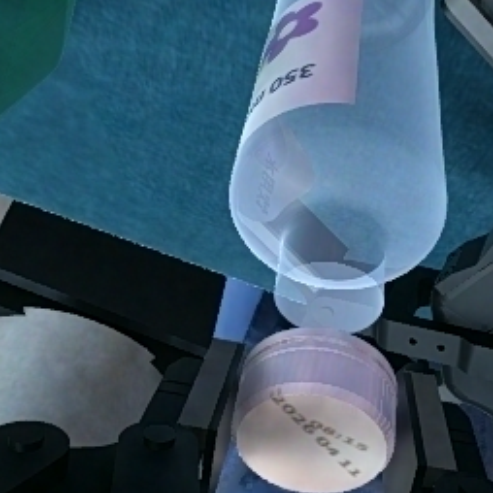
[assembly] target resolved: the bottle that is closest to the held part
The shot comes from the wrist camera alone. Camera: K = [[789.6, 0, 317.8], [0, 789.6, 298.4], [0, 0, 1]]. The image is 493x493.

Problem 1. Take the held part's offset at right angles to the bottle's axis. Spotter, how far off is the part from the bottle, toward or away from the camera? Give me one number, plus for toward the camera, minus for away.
-1.7 mm
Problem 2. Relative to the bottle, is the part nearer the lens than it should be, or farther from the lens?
Farther
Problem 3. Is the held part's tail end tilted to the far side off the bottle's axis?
No
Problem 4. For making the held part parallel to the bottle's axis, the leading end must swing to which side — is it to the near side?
Yes
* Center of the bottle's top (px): [328, 300]
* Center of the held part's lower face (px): [318, 385]
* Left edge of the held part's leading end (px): [241, 375]
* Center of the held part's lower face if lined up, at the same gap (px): [319, 380]
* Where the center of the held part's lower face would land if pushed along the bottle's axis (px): [327, 305]
